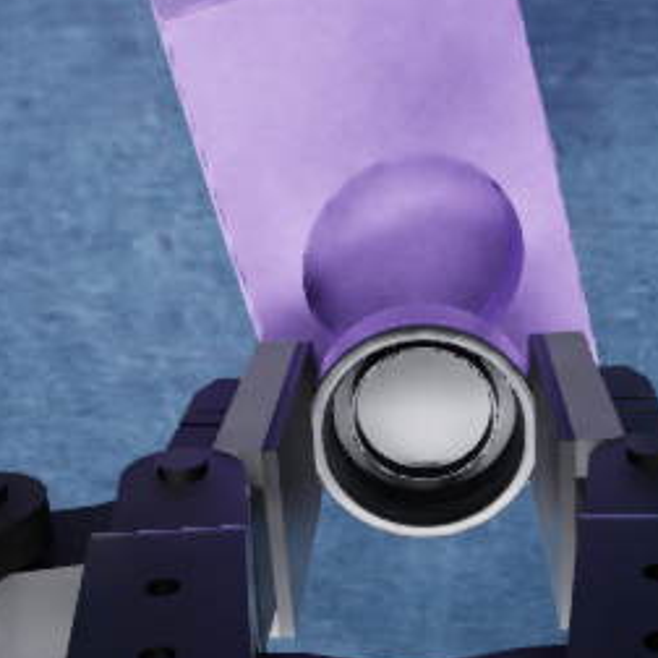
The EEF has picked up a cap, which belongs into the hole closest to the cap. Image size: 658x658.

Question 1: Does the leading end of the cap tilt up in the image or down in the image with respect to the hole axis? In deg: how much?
5° down
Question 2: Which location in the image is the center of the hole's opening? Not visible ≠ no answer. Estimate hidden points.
(415,264)
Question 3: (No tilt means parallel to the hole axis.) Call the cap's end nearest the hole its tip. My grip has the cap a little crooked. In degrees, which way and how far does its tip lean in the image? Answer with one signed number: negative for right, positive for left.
-16°
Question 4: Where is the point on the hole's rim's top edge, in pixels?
(413,153)
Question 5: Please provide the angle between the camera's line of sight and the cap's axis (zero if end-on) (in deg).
22
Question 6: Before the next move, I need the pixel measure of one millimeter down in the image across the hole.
7.2
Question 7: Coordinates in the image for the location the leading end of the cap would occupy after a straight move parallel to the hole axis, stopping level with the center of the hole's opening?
(414,389)
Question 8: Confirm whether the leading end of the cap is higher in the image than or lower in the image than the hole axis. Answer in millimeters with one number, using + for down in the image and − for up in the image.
17.9
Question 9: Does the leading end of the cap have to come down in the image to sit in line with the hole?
No
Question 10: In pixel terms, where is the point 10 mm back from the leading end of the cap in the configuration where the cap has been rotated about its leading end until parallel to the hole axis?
(445,439)
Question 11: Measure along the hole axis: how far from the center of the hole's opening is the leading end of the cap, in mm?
4.7 mm
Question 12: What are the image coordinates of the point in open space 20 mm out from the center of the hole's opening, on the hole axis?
(462,323)
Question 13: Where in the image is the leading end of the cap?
(423,404)
